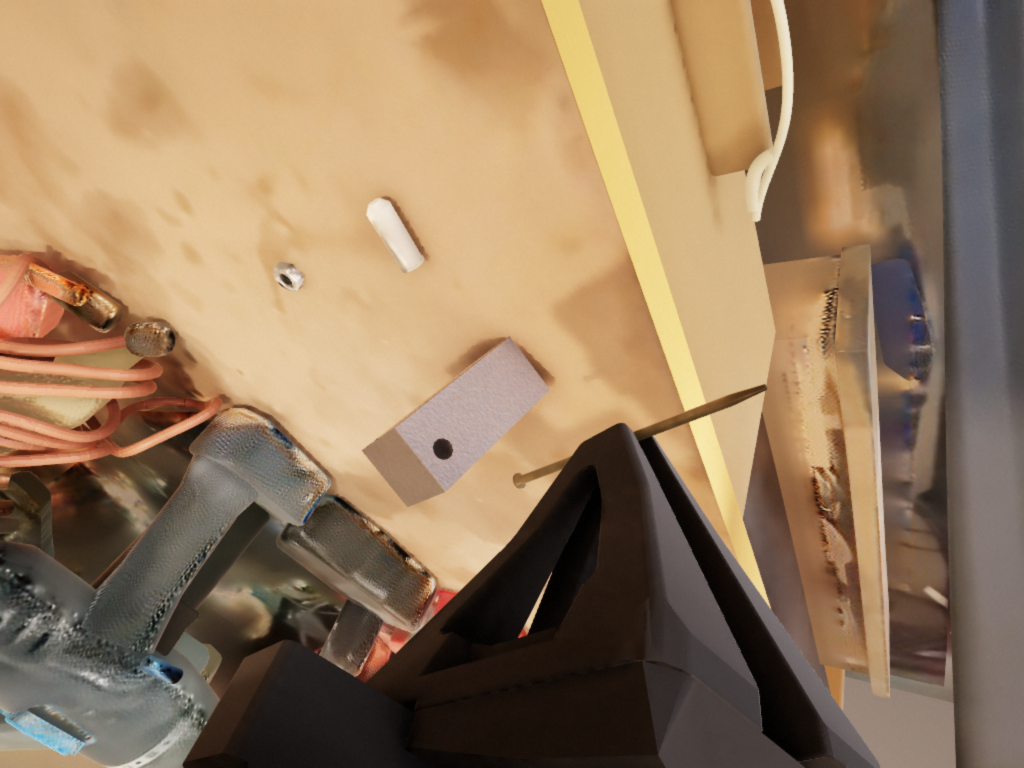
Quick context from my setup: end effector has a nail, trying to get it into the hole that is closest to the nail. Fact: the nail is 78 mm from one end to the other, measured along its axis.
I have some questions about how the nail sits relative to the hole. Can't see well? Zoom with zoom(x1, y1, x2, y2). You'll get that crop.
zoom(360, 380, 600, 620)
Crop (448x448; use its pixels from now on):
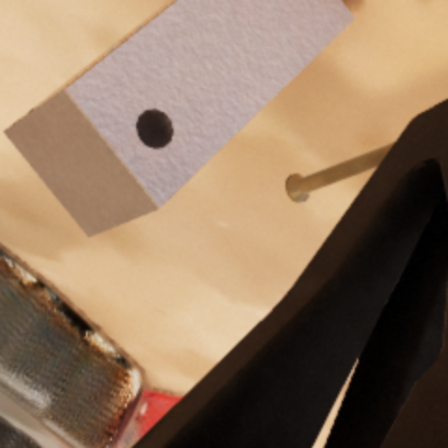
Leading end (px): [294, 189]
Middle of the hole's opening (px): [155, 128]
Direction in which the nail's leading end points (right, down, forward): [-0.64, 0.36, 0.68]
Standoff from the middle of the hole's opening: 2.20 cm
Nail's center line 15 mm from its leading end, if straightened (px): [349, 169]
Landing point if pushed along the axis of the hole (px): [225, 214]
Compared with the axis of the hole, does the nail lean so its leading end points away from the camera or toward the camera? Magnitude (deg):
Toward, 8.1°
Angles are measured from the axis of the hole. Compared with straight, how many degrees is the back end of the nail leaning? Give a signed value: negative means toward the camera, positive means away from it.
+8.1°
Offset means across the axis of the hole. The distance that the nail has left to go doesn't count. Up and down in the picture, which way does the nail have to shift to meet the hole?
Up
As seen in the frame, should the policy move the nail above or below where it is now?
Above
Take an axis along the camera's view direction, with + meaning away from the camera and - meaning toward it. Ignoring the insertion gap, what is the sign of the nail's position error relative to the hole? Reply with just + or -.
+
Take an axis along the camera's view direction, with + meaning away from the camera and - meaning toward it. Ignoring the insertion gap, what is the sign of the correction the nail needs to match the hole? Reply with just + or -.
-
